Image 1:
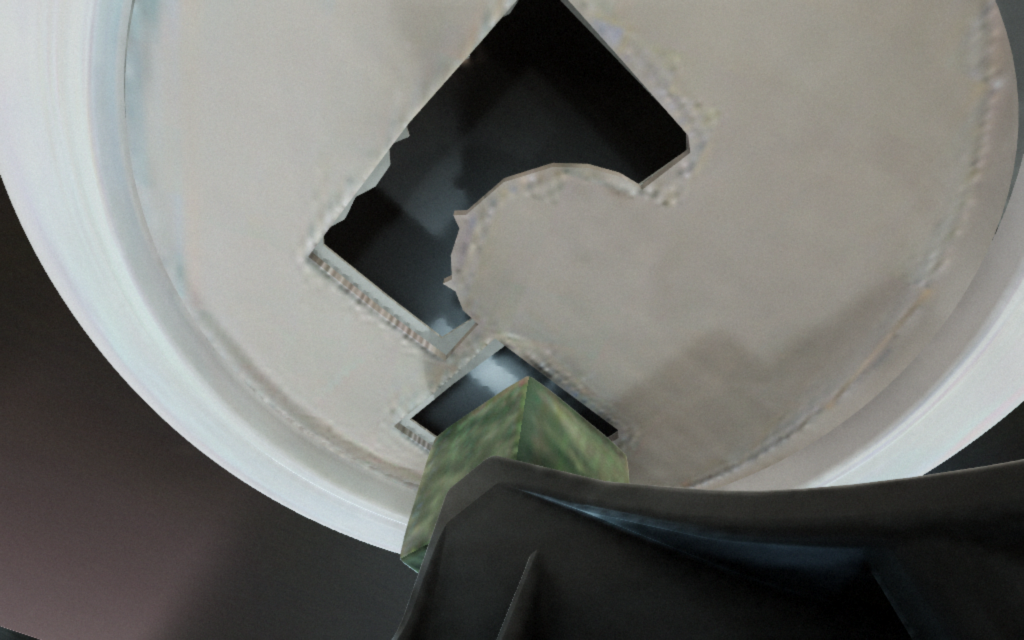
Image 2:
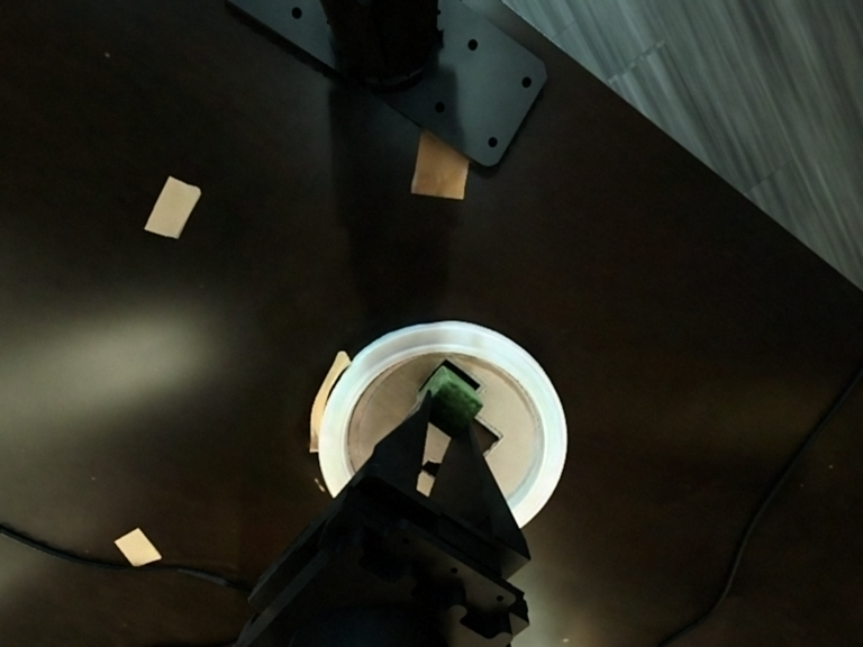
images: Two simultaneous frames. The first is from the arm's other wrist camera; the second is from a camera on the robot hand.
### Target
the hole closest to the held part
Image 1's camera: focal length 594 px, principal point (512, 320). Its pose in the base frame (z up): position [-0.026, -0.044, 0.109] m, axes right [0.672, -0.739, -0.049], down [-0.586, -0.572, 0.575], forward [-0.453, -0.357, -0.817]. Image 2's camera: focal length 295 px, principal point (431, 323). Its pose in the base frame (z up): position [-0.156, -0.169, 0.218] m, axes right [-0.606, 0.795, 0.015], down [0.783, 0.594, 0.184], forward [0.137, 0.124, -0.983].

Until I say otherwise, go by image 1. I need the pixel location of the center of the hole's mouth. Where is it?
(506, 431)
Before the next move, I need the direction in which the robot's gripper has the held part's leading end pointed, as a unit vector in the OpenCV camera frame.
[0.12, -0.60, 0.79]
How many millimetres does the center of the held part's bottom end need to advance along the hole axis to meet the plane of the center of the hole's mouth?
4.1 mm
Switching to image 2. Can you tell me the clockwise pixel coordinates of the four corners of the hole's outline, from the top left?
(446, 355), (486, 384), (457, 420), (417, 392)
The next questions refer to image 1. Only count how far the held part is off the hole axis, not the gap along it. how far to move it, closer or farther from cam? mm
farther, 0.9 mm
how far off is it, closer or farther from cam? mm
closer, 0.9 mm
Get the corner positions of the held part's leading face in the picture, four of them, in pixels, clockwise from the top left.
(432, 435), (529, 369), (630, 453), (529, 505)
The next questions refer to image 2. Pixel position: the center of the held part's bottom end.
(445, 392)
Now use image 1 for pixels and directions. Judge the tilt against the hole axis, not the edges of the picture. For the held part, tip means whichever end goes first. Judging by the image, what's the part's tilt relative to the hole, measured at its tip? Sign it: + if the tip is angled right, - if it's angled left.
4.2°
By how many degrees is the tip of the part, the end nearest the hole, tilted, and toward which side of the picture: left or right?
4.2° to the right
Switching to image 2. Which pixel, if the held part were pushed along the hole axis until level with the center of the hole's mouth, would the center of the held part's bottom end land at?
(445, 389)
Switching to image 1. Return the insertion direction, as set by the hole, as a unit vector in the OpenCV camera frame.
[0.05, -0.57, 0.82]
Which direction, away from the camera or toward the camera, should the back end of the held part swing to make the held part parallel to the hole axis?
toward
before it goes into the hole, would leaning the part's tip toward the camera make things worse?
yes
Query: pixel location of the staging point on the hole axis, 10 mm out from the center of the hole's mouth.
(504, 467)
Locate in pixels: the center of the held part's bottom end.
(529, 444)
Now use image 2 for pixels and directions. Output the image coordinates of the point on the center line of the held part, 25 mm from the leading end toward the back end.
(450, 407)
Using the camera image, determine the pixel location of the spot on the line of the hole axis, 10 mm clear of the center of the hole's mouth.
(453, 394)
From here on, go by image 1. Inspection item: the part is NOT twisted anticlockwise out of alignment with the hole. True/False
True
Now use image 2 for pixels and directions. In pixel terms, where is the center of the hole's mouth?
(451, 388)
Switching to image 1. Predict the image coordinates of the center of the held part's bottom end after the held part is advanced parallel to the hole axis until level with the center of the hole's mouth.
(530, 429)
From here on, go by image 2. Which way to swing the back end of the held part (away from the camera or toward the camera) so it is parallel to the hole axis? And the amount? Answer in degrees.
away, 1.4 degrees
